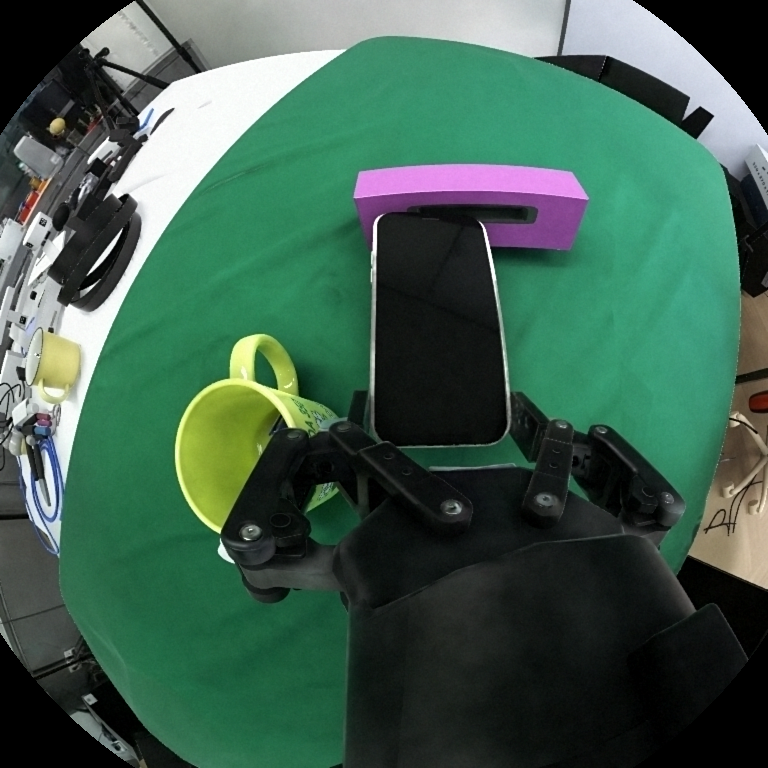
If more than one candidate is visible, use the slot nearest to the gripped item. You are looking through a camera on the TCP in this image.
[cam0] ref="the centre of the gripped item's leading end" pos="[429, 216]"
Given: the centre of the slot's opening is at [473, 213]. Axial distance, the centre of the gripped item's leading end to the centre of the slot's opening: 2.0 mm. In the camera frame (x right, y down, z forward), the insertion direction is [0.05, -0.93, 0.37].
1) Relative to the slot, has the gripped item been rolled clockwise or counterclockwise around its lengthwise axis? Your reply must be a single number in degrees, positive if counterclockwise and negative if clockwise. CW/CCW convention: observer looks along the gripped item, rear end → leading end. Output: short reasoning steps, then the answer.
Across its leading end, its midline runs from [385, 215] to [471, 219]
Matched to the slot, that would run from [386, 220] to [471, 215]
So it's rolled about 9° clockwise
Answer: -9

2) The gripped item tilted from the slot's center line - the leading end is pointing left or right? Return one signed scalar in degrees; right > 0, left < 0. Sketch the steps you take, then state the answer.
Leading end at [429, 216]
50 mm back along its center line: [434, 276]
If it were straight, that would be at [432, 269]
The difference has a component of 0.2 px right
At about 1.69 px/mm, that's 0.2 / 1.69 = 0.1 mm
Its rear end leans asin(0.1 / 50) = 0° that way
Answer: 0

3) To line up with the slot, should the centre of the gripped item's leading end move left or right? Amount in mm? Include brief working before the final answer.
Leading end at [429, 216], slot at [473, 213]
Gap along the axis ≈ 2.0 mm
Pushed straight in, it lands at [429, 215]
Its miss has a component of 44.7 px left
Scale that way ≈ 1.46 px/mm
Offset = 44.7 / 1.46 = 30.6 mm
Answer: right, 30.6 mm

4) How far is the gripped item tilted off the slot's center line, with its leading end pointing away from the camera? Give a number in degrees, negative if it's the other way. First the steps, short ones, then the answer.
If it were straight, the gripped item would be seen about 38° from end-on
It's seen about 47° from end-on
Its rear end leans 47 - 38 = 9° away from the camera, so its leading end points toward the camera
Answer: -9

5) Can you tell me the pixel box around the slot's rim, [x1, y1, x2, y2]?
[417, 205, 528, 222]

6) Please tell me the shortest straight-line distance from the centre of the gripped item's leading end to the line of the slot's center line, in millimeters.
30.7 mm

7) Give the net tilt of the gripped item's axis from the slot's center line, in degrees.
9°
